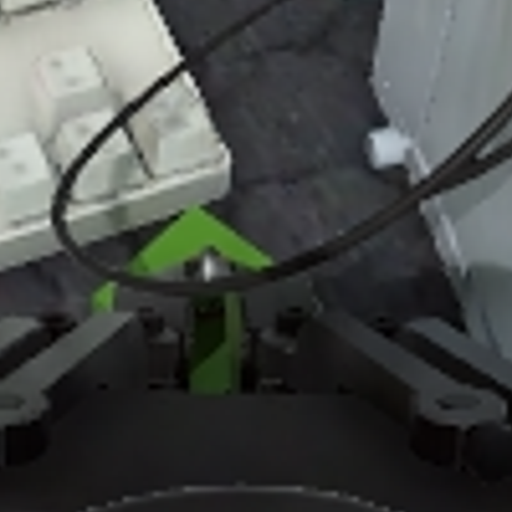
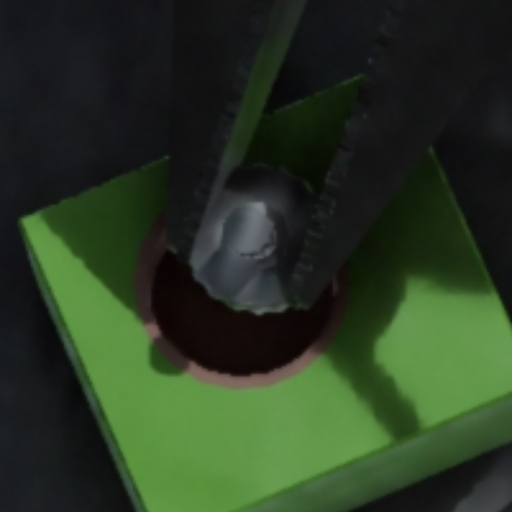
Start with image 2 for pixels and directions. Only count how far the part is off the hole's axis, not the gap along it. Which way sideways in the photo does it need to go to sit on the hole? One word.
left

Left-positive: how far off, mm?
-2 mm

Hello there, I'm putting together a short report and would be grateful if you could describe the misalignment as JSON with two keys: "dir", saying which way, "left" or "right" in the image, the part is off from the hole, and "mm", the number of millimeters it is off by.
{"dir": "right", "mm": 2}

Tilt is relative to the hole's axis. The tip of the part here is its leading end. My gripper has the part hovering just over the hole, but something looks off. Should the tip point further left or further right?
Further left.

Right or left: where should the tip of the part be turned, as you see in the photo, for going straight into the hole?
left

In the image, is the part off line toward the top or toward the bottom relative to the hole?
Toward the top

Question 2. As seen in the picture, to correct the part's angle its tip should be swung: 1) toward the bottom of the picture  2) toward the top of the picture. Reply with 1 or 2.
1

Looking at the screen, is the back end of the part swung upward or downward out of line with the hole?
downward

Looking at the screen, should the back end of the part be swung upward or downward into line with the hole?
upward
